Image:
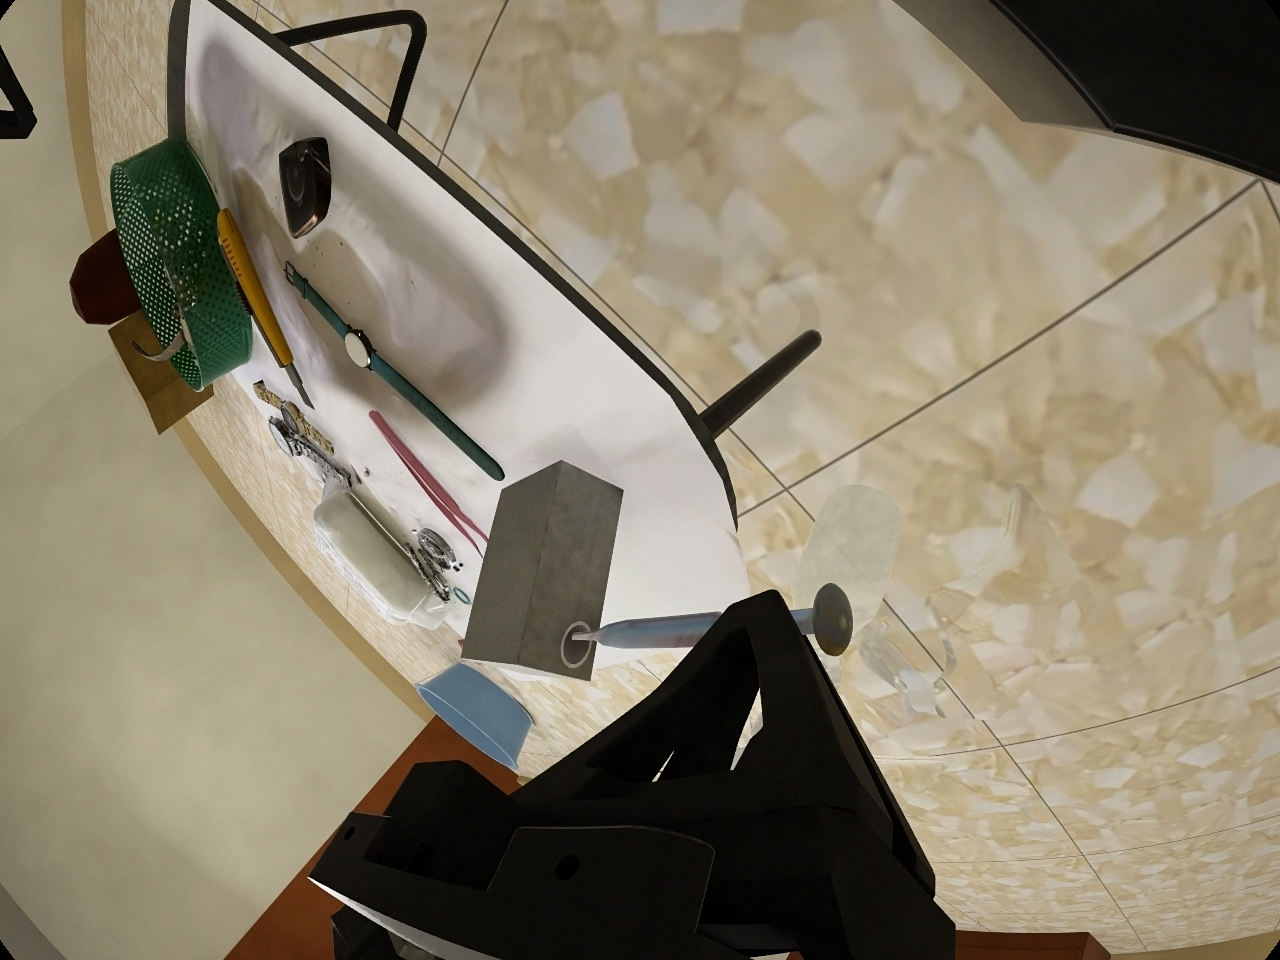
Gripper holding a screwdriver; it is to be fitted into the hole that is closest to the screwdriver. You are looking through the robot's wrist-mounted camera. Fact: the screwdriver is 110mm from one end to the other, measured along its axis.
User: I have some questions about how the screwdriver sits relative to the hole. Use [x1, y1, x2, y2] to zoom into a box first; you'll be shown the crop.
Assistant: [540, 600, 640, 700]
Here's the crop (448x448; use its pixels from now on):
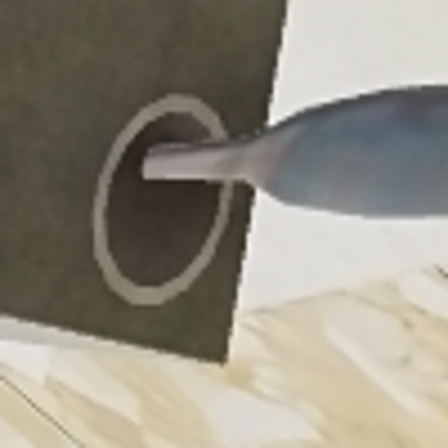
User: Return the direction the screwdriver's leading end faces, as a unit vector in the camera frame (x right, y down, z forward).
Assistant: [-0.63, 0.24, 0.74]
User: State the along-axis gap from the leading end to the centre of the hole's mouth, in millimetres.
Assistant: 0.2 mm
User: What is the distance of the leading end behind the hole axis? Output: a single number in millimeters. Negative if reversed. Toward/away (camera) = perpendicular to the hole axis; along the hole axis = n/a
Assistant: -1.6
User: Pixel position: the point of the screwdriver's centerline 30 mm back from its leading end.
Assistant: (368, 157)
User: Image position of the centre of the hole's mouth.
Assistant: (164, 199)
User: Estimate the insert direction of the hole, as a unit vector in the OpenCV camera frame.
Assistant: [-0.65, 0.23, 0.73]
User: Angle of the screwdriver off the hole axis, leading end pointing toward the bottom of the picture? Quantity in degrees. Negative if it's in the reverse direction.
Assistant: 0
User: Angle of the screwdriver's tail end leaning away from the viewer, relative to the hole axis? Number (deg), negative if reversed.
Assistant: -1
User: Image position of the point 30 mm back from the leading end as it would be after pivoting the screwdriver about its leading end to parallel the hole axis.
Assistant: (375, 158)
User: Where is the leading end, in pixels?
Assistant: (148, 162)
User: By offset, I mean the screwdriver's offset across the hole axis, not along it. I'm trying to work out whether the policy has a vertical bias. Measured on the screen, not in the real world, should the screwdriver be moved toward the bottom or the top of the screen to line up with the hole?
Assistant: Bottom
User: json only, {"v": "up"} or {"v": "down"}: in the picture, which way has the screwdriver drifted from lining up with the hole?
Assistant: {"v": "up"}
